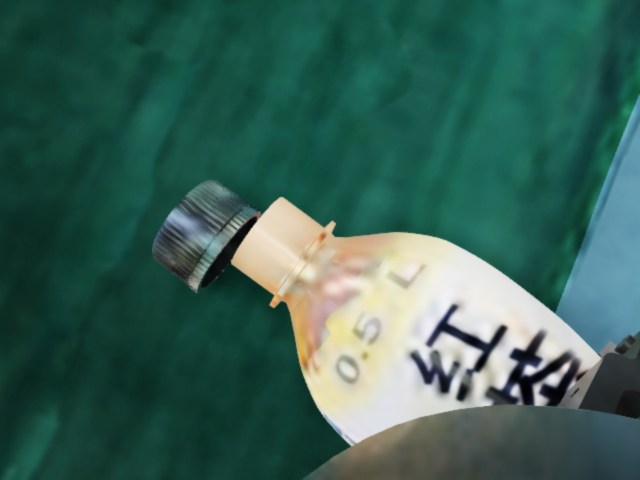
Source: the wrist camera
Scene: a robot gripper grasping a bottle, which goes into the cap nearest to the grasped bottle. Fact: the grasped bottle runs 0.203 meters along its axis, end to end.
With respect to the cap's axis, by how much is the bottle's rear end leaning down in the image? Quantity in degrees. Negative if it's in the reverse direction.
0

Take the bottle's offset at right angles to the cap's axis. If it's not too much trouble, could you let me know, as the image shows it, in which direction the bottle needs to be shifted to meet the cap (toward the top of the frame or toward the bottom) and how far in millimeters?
Toward the bottom of the frame, 9.7 mm

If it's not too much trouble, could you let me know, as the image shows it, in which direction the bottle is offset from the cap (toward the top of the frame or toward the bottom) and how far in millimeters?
Toward the top of the frame, 9.7 mm
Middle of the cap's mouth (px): [229, 251]
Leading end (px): [257, 230]
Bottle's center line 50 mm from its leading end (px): [395, 330]
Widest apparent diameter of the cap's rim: 90 px
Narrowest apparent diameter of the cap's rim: 14 px
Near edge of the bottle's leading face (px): [252, 225]
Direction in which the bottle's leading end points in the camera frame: [-0.81, -0.59, 0.02]
